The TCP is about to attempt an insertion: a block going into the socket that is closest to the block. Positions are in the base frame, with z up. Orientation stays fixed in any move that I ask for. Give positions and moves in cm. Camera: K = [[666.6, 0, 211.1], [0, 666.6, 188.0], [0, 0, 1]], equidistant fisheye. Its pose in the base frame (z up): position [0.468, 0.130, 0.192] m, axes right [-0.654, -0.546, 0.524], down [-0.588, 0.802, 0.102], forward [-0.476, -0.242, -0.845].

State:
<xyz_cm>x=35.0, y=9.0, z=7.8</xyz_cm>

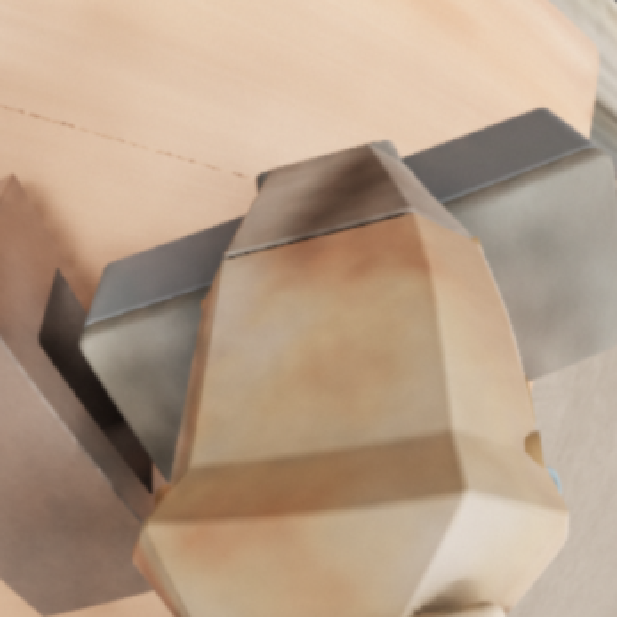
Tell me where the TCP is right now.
x=35.0, y=9.0, z=7.8
